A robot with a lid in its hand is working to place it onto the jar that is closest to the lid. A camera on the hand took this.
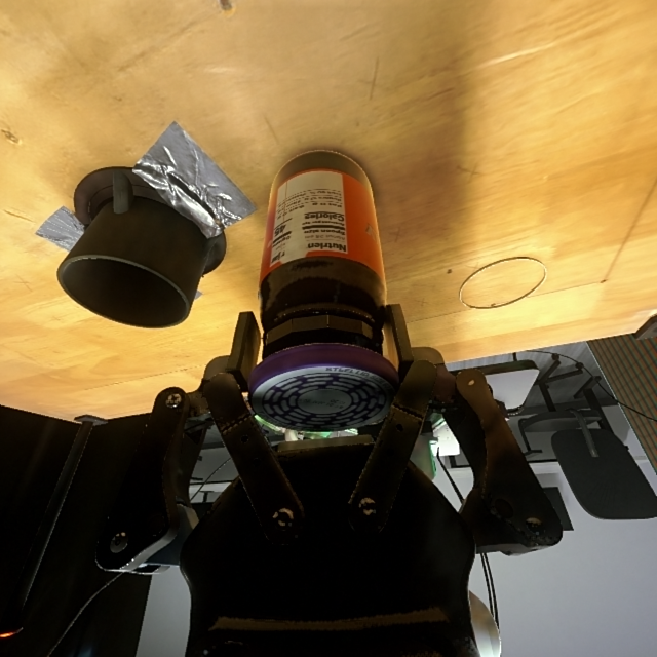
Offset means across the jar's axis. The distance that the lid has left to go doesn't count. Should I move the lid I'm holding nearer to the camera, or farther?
I should move it farther.

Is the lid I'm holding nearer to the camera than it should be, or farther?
It's nearer than it should be.

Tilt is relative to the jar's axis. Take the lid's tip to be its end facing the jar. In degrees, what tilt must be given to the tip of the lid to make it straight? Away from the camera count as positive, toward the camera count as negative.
-7.9°

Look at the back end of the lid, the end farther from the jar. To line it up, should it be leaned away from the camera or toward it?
Away

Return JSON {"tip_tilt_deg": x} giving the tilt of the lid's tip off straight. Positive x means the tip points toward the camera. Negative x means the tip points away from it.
{"tip_tilt_deg": -7.9}
